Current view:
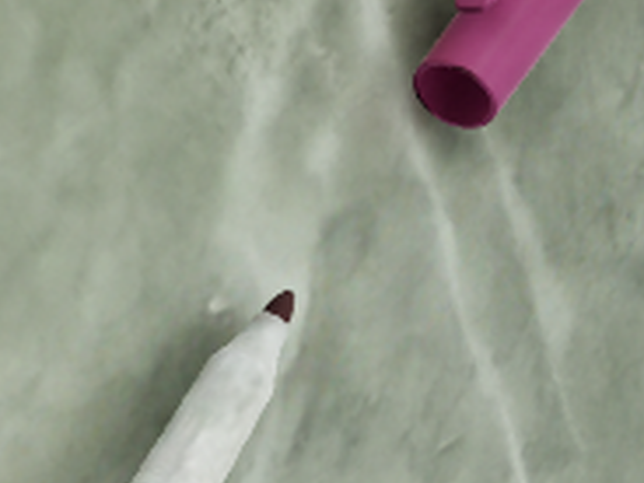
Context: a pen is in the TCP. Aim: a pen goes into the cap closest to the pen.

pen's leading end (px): (290, 292)
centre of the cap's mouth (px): (453, 96)
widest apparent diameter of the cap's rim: 79 px
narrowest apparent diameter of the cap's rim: 50 px
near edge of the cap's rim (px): (469, 75)
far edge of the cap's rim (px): (438, 115)
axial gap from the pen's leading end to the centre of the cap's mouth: 32.8 mm

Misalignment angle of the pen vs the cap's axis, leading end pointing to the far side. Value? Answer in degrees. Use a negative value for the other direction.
13

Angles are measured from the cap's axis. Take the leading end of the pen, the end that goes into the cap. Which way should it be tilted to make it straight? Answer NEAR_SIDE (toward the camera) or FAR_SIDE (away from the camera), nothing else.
NEAR_SIDE

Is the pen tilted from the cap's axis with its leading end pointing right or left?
left

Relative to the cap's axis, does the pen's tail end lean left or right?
right

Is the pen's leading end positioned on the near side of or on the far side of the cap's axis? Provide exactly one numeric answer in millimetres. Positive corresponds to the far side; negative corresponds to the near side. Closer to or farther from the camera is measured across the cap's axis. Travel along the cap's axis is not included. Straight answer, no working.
-0.1

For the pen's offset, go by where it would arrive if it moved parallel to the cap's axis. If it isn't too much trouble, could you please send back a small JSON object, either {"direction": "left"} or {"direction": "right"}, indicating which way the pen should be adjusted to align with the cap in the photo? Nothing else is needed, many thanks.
{"direction": "right"}

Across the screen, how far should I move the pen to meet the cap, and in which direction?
1.7 mm to the right
